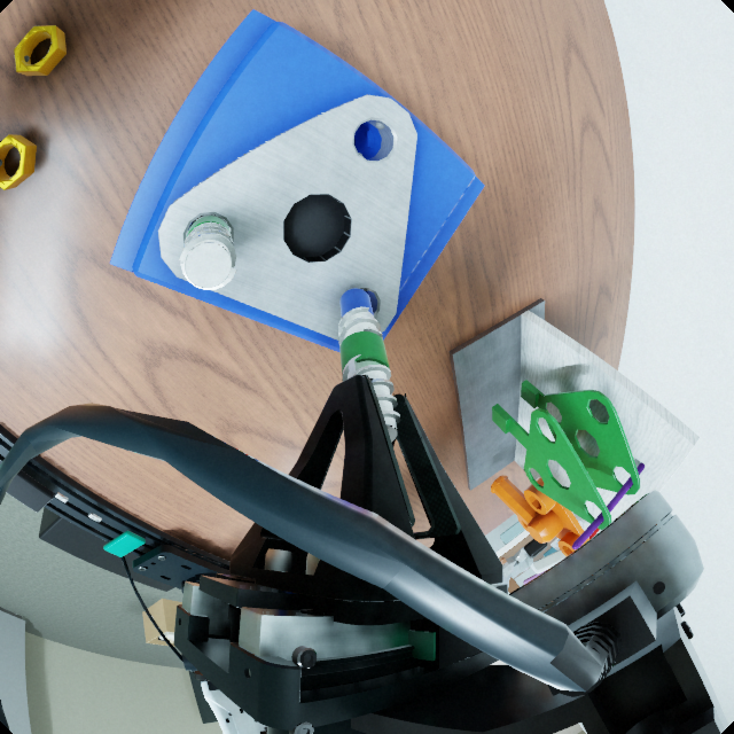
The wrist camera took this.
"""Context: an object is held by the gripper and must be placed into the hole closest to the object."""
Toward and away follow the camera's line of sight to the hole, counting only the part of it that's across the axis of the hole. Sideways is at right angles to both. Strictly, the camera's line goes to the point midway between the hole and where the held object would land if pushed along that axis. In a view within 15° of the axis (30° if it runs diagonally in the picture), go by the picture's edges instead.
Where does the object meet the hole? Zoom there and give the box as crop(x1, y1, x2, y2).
crop(250, 230, 410, 390)
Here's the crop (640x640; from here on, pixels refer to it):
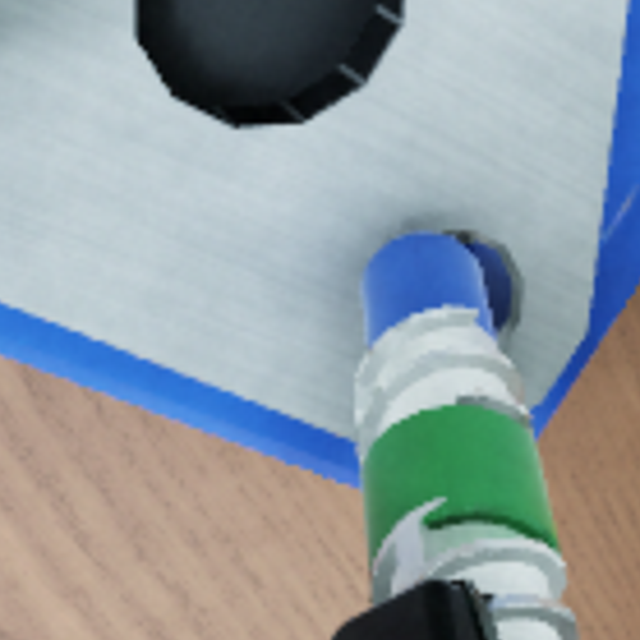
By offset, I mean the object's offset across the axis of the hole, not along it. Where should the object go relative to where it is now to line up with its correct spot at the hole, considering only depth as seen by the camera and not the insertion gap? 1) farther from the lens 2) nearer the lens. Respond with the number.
1
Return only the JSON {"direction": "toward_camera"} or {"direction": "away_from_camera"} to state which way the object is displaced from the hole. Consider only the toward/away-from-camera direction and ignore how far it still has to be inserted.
{"direction": "toward_camera"}
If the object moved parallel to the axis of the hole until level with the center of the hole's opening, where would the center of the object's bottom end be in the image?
[408, 259]
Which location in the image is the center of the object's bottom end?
[419, 271]
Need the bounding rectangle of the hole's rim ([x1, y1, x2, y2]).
[371, 233, 518, 382]
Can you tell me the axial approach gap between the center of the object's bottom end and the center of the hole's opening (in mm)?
4.1
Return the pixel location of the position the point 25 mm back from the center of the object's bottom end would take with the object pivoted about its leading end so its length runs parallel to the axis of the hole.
[499, 350]
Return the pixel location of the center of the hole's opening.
[446, 309]
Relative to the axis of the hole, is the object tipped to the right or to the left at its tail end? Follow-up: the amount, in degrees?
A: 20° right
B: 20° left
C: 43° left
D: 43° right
B
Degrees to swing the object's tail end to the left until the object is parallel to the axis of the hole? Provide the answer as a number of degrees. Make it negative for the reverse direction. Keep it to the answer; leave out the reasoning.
-20
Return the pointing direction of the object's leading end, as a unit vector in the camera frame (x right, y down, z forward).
[-0.11, -0.72, 0.69]
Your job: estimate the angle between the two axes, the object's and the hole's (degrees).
20
